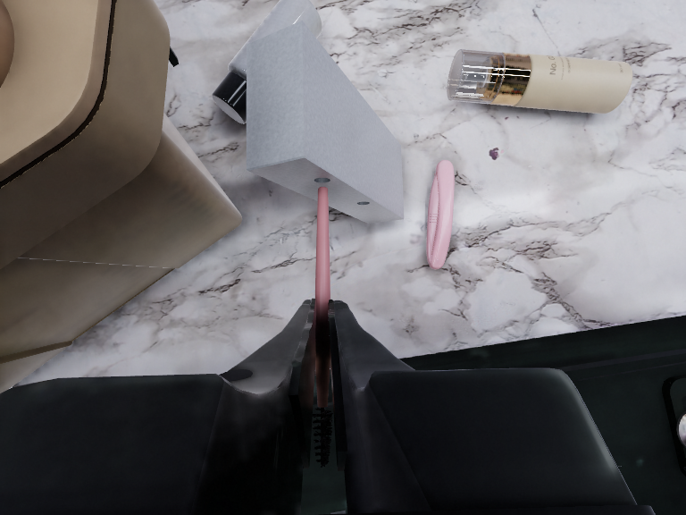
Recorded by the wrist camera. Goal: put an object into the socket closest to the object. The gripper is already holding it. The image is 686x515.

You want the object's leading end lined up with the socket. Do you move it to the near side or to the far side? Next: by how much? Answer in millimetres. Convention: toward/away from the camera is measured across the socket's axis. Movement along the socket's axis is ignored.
6.3 mm to the near side
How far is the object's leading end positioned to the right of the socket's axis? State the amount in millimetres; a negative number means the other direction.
0.3
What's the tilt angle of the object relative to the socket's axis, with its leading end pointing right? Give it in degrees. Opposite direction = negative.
1
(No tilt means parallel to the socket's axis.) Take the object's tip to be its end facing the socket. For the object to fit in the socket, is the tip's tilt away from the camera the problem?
Yes
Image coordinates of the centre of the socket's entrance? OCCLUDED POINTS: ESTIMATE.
[322, 180]
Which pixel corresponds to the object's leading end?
[322, 187]
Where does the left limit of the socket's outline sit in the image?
[314, 180]
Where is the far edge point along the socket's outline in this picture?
[322, 182]
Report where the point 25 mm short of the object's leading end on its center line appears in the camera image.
[322, 240]
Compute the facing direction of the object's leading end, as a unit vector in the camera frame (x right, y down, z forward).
[-0.01, -0.98, 0.18]
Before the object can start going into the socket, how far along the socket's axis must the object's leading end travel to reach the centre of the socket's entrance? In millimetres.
1.5 mm
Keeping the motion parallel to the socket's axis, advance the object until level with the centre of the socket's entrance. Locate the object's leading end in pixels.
[322, 184]
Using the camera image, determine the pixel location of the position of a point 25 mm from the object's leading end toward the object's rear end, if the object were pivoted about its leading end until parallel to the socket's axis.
[324, 241]
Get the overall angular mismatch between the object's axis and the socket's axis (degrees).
5
